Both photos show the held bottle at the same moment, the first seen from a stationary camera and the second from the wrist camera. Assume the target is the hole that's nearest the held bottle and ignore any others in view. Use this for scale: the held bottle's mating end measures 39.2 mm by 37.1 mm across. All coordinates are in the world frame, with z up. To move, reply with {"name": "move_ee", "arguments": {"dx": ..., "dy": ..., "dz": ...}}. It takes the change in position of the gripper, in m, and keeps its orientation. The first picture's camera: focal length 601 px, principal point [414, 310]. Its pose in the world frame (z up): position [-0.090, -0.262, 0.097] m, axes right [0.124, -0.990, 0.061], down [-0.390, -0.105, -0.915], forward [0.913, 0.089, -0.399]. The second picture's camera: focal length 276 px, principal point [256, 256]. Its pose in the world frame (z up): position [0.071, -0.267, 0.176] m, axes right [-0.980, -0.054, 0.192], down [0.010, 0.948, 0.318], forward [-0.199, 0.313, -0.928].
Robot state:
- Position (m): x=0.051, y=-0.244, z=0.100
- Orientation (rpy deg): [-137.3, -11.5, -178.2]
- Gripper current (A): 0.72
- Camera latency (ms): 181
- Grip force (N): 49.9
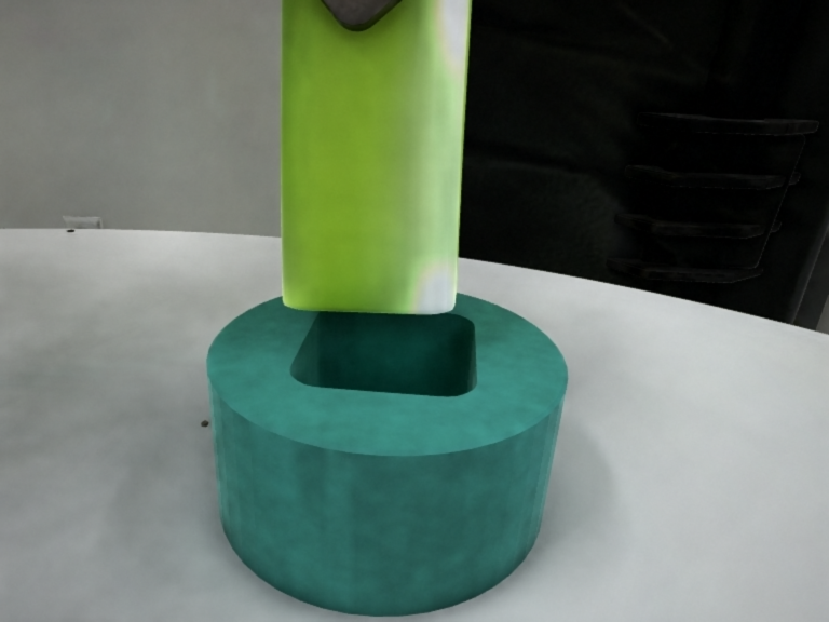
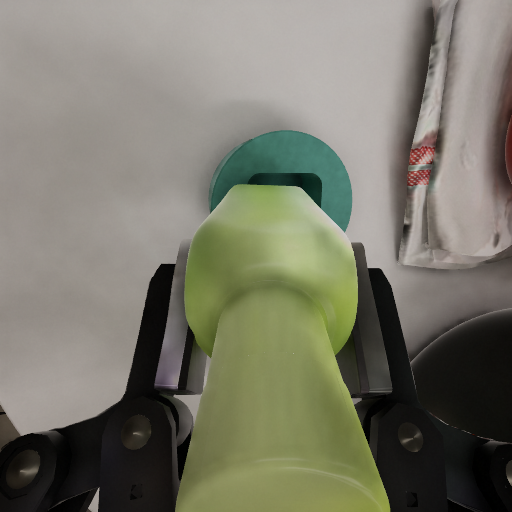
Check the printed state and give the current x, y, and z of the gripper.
x=0.051, y=-0.244, z=0.100
